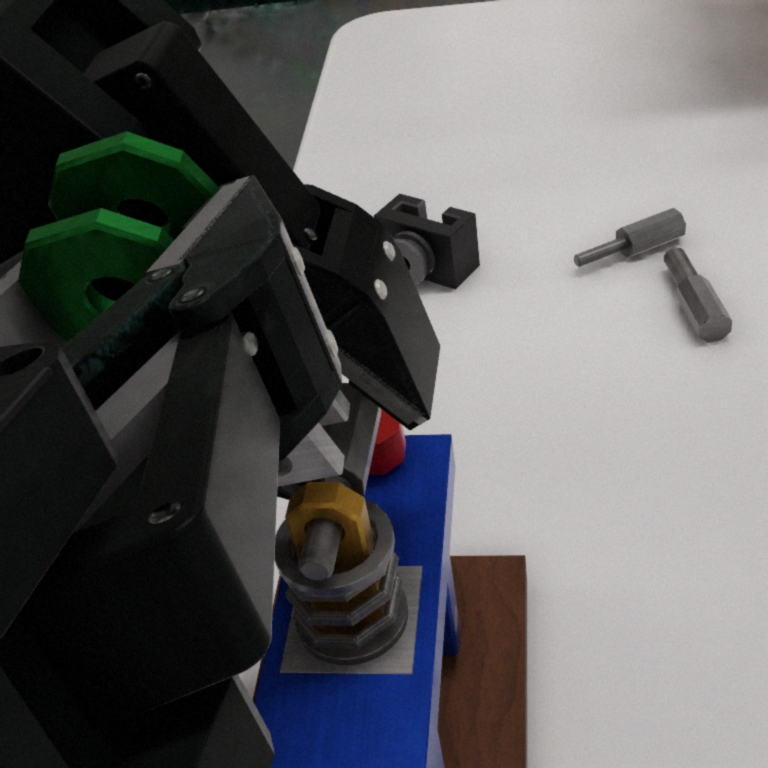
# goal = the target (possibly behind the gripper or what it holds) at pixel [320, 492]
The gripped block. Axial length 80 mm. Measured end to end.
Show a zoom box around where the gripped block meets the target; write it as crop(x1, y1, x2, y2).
crop(210, 360, 400, 550)
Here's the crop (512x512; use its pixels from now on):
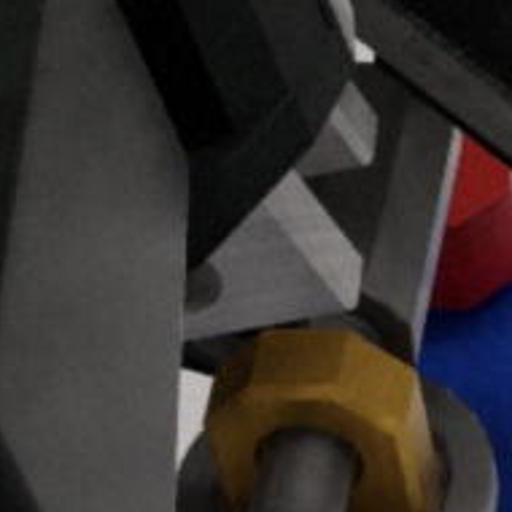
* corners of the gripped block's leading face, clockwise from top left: x=105, y=173, x=382, y=115, x=361, y=314, x=71, y=367
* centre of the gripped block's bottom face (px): x=227, y=240
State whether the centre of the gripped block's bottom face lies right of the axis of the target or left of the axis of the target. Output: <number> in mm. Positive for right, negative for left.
-3.2
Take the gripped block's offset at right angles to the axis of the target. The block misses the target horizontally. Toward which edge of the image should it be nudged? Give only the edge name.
right
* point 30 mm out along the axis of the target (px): x=232, y=96
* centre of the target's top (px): x=297, y=356
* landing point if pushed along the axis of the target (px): x=262, y=371
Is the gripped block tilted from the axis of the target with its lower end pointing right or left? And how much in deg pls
17° right
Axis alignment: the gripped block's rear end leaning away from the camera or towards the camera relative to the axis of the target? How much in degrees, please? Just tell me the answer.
5° towards
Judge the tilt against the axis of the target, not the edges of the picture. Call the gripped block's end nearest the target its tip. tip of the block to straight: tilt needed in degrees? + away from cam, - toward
-5°
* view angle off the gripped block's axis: 45°
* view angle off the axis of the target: 44°
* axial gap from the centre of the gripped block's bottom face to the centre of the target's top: 15.7 mm
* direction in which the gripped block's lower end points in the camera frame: [0.39, 0.59, 0.70]
